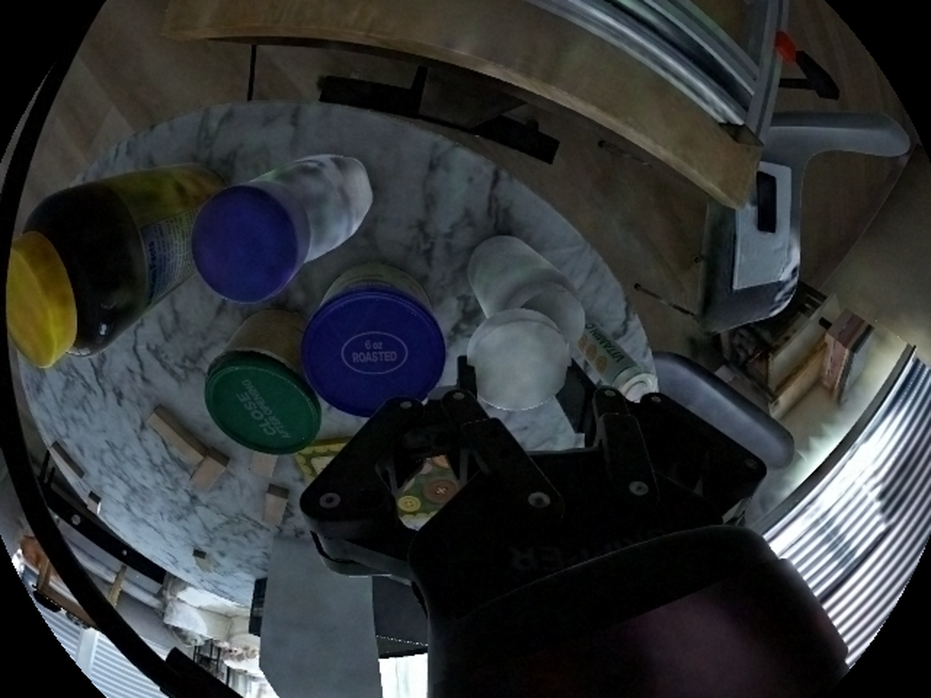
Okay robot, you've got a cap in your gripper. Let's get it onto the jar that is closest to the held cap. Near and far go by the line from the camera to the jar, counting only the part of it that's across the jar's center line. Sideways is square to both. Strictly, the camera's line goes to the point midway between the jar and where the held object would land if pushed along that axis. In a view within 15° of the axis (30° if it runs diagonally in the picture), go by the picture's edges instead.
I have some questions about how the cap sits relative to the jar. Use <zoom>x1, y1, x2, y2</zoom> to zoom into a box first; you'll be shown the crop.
<zoom>390, 170, 660, 440</zoom>
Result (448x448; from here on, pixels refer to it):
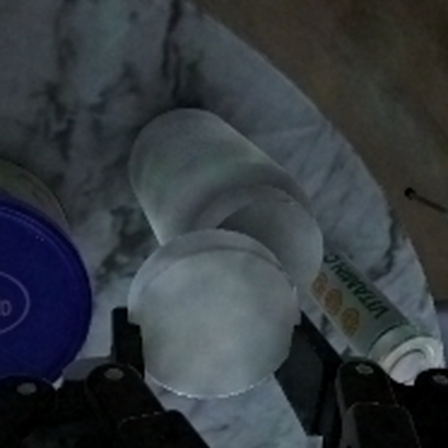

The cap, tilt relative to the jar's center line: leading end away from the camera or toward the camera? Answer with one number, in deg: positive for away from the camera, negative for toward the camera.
9.1

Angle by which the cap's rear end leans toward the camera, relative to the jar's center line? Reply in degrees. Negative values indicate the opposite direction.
9.1

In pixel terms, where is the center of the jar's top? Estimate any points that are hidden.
(263, 263)

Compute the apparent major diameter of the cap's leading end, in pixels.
163 px

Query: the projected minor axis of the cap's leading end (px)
141 px

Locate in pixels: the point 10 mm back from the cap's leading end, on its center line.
(215, 321)

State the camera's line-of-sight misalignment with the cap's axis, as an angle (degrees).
28.2°

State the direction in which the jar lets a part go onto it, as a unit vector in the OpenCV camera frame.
[-0.16, -0.52, 0.84]

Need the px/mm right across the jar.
3.3

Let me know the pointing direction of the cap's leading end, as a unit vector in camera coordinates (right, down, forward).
[-0.03, -0.43, 0.90]

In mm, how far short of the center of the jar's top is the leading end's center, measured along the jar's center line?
8 mm

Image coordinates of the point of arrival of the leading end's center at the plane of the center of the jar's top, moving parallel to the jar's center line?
(202, 292)

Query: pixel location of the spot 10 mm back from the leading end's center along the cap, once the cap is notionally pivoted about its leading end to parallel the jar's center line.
(219, 324)
